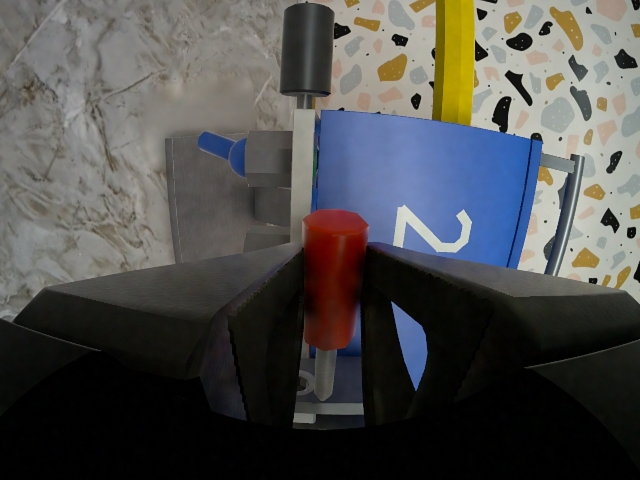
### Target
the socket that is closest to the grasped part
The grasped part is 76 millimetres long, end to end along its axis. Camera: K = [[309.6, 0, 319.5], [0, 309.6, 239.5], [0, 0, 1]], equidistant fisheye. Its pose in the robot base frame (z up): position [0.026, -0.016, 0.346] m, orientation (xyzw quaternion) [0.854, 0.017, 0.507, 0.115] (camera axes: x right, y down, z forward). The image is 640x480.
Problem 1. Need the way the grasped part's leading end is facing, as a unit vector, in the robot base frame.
[0.29, -0.96, -0.05]

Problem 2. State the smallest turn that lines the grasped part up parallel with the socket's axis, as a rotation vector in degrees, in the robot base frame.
[-3, -1, -5]

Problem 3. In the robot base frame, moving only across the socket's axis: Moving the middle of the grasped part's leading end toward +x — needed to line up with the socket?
Yes

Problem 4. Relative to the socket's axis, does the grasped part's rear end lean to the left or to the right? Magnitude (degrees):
0 deg

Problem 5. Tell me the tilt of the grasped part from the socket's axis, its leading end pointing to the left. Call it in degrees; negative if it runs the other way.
0

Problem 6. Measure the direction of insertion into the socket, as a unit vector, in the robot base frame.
[0.20, -0.98, 0.00]

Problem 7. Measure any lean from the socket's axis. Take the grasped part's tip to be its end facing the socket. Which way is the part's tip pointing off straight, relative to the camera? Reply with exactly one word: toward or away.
away

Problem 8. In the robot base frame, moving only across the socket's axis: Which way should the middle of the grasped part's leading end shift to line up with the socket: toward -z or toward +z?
-z

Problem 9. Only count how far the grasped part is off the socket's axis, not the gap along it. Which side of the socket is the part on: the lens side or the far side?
the lens side

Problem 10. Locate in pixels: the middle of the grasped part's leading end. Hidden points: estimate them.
(322, 398)

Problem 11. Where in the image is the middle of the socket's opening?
(298, 382)

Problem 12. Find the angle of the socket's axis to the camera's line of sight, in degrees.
43

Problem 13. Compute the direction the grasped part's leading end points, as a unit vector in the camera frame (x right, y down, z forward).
[-0.04, 0.90, 0.44]

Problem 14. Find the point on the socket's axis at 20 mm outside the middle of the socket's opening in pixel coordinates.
(298, 349)

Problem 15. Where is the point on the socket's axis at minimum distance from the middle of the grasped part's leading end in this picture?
(298, 371)

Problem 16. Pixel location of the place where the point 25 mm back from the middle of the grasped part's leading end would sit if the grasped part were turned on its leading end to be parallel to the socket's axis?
(326, 352)

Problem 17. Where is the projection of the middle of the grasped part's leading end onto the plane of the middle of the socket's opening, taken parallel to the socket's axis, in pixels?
(321, 408)

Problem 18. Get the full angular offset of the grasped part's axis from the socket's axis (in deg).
6
